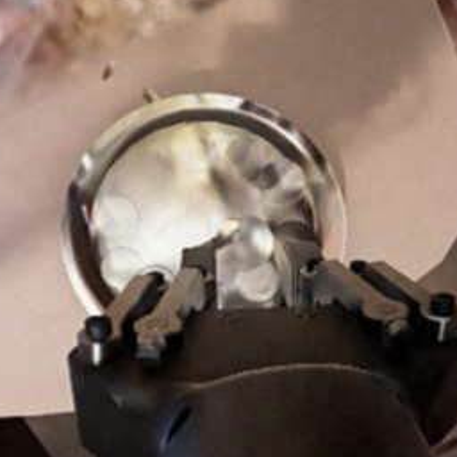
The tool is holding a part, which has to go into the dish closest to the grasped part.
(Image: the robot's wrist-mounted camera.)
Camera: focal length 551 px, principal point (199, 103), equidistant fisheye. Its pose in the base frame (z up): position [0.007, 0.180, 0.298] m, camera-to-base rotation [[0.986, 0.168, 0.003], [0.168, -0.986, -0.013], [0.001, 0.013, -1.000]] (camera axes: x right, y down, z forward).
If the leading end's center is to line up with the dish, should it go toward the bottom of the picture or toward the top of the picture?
down
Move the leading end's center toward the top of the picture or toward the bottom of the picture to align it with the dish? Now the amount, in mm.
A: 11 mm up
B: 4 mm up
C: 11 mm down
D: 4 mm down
C
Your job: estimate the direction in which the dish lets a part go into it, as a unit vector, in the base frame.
[0.00, 0.00, -1.00]
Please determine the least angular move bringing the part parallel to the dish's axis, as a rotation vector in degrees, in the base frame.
[-3, 0, 0]
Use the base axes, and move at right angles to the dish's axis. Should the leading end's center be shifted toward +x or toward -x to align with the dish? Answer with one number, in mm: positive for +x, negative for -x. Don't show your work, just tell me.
-14
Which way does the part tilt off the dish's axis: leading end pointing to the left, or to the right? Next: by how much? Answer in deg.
Can't tell exactly from this view: probably between 25 degrees left and 9 degrees right. I'd look again from closer, or from another side.
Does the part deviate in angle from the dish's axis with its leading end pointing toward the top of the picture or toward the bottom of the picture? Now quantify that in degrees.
Hard to tell from this view: somewhere between 8 degrees up and 26 degrees down. A closer look or another angle would help.
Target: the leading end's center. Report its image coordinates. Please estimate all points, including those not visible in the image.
(243, 242)
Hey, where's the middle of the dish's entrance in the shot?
(203, 239)
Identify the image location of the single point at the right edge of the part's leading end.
(273, 242)
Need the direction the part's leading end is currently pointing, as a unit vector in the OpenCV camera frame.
[0.00, -0.06, 1.00]
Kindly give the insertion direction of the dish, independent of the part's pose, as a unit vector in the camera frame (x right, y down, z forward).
[0.00, -0.01, 1.00]
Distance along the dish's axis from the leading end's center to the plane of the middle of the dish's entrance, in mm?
Unclear when looking along the axis: probably 38 to 67 mm. A side view would settle it.
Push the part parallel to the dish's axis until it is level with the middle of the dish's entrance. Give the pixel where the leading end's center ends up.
(236, 217)
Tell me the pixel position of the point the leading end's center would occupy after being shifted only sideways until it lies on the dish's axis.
(204, 268)
